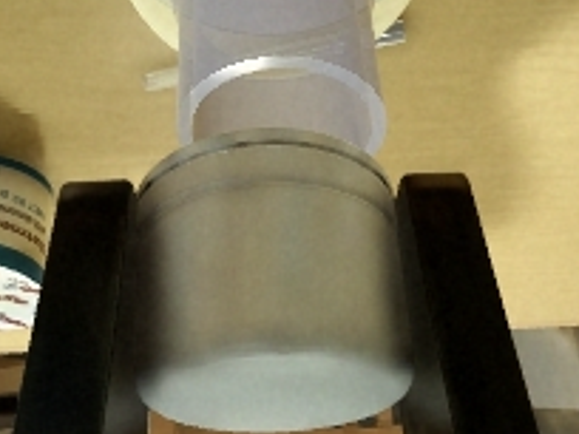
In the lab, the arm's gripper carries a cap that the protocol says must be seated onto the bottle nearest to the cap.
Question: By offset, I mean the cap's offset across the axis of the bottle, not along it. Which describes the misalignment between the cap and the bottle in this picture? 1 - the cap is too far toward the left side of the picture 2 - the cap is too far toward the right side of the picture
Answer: 1

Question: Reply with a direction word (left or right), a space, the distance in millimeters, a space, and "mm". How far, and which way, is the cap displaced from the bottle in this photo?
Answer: left 2.6 mm

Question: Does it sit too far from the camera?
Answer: Yes.

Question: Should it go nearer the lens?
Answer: Yes
